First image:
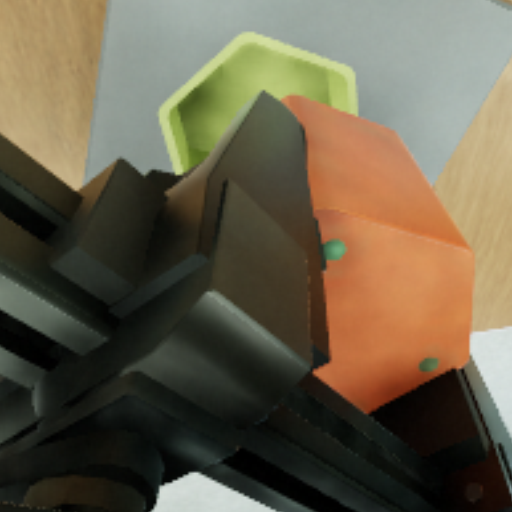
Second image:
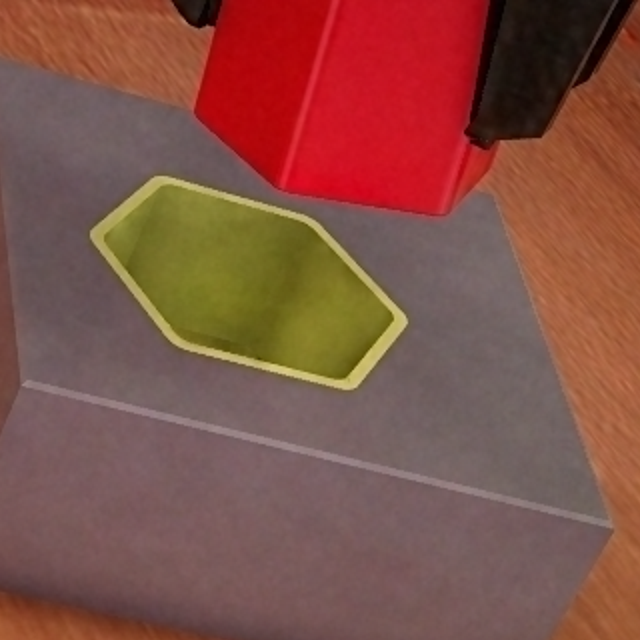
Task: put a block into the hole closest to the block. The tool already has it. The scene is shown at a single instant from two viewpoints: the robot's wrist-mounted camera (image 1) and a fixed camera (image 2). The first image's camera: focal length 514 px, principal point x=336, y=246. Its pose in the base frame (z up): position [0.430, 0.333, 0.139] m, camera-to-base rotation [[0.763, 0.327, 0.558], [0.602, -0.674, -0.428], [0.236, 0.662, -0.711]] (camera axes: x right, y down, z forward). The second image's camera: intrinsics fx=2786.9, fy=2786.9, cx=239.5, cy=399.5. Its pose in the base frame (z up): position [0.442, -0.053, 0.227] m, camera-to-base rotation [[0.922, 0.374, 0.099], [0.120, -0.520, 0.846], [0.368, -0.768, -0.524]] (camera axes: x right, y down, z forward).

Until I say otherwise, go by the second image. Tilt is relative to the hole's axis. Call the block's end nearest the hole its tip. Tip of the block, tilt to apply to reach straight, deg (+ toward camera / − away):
-2°

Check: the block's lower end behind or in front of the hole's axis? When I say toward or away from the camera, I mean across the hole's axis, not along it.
Behind
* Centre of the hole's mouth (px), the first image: x=264, y=139
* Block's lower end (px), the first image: x=304, y=200
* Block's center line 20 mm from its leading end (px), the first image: x=317, y=259
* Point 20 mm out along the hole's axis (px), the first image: x=278, y=190
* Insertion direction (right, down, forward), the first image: [-0.24, -0.66, 0.71]
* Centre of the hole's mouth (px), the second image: x=247, y=278
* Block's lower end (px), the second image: x=340, y=141
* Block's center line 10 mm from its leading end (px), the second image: x=359, y=76
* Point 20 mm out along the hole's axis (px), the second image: x=301, y=163
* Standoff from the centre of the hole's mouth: 24 mm
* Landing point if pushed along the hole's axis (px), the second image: x=274, y=279
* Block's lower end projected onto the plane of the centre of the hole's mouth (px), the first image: x=284, y=138

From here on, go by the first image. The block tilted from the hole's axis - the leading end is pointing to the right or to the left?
Right

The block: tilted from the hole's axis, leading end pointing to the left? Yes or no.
No
